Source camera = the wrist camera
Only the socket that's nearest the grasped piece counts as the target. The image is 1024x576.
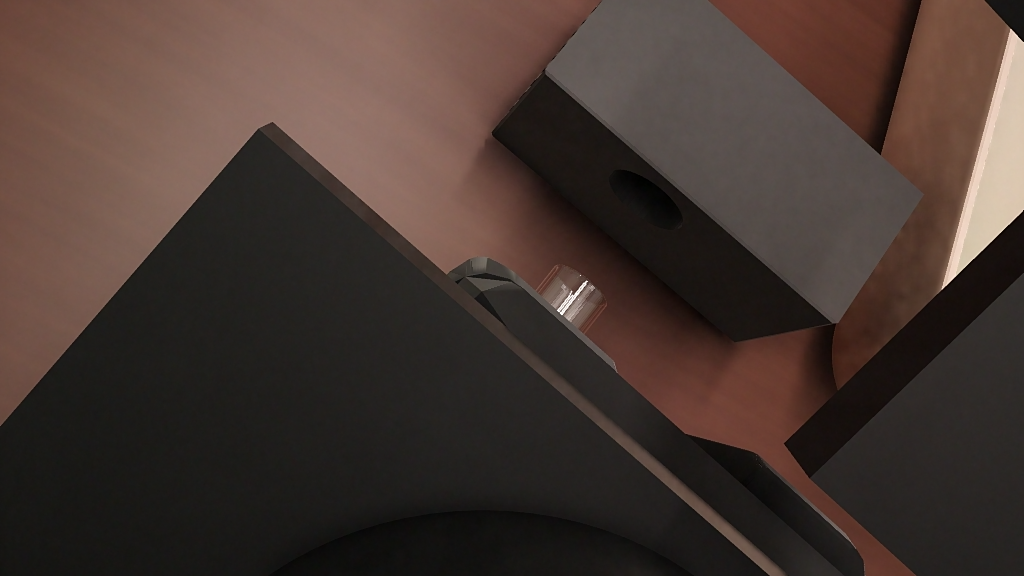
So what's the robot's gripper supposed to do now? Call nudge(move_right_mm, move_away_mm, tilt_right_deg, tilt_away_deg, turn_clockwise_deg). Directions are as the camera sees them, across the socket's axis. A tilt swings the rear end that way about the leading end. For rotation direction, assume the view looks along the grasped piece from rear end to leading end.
nudge(-0.1, 0.2, 1, 0, 0)
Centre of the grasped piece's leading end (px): x=580, y=285
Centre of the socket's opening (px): x=645, y=200
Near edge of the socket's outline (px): x=656, y=185
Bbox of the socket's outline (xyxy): [608, 169, 682, 229]
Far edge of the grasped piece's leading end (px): x=575, y=293
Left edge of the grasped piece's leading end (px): x=555, y=265
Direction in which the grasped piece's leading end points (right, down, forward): [0.61, -0.75, 0.26]
